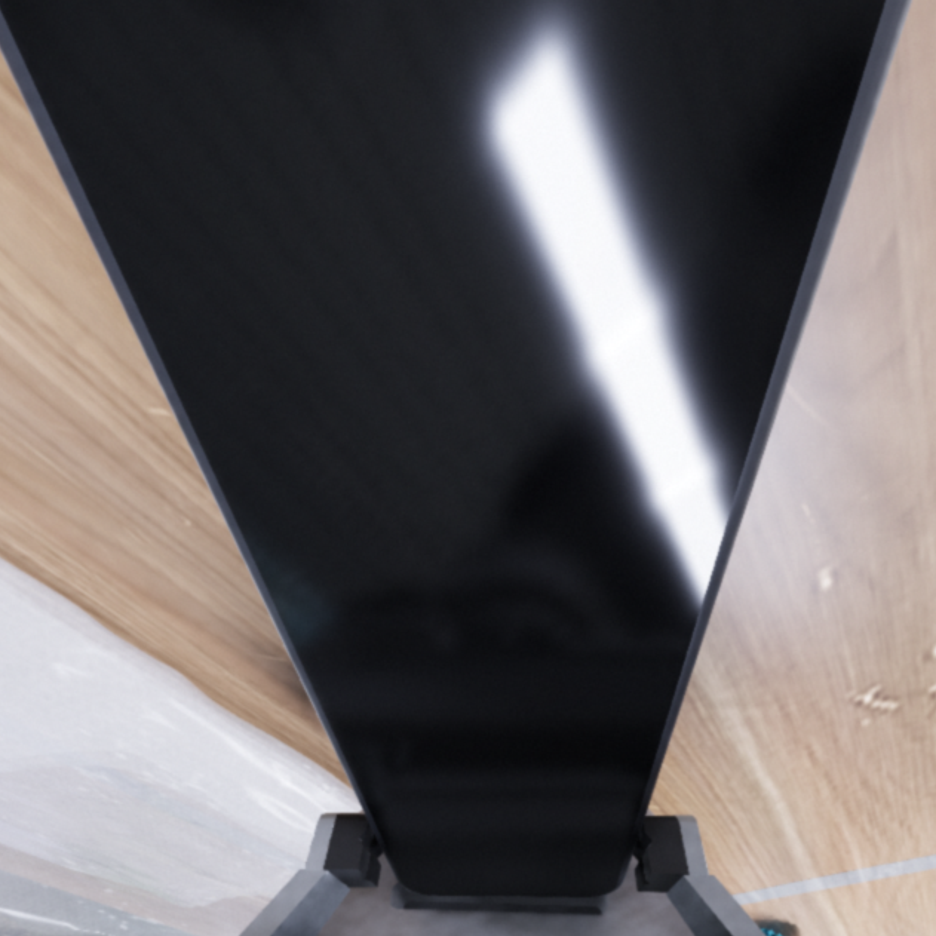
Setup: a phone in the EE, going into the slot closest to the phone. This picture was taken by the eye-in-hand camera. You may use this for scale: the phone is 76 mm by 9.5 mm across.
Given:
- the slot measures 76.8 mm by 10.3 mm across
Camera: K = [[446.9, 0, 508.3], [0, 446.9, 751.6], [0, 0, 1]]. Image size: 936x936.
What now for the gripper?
Move the phone 5.1 mm to the left and 2.1 mm toward the viewer. Then slide it straight in.
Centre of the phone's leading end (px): (510, 887)
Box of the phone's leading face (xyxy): [420, 875, 600, 899]
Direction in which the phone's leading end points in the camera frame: [0.04, 0.68, 0.74]
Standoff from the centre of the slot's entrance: 2.0 mm
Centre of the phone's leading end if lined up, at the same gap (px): (496, 895)
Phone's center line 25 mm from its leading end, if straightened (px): (505, 850)
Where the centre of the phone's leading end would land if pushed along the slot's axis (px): (510, 889)
